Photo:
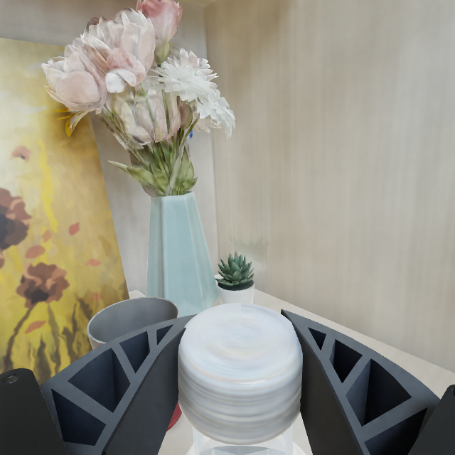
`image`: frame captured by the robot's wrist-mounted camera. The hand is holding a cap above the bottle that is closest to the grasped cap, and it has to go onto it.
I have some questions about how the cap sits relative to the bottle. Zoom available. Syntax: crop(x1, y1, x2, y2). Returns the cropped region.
crop(160, 285, 330, 455)
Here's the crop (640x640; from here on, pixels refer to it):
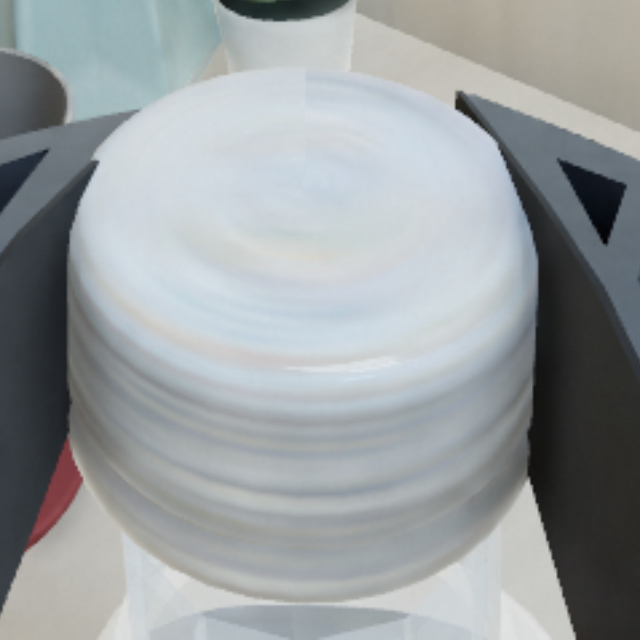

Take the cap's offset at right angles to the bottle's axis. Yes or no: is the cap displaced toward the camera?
Yes

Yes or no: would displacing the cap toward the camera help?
No

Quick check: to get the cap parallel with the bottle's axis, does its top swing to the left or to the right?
left

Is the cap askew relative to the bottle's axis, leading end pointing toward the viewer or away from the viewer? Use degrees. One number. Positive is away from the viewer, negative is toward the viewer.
5

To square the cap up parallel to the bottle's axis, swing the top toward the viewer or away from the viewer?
away

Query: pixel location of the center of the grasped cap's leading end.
(300, 383)

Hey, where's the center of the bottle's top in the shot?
(305, 476)

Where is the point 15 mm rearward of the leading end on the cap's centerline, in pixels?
(302, 244)

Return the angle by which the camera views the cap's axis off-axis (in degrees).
44

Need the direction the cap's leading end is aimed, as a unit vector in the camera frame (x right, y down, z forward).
[0.00, 0.94, 0.33]

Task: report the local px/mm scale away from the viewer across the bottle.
8.8

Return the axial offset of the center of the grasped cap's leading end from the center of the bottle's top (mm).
11.8

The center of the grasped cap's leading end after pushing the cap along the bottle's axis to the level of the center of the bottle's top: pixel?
(305, 493)

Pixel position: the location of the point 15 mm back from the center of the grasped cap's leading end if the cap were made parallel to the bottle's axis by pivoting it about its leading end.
(292, 235)

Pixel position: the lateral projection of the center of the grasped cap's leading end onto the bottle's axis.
(300, 368)
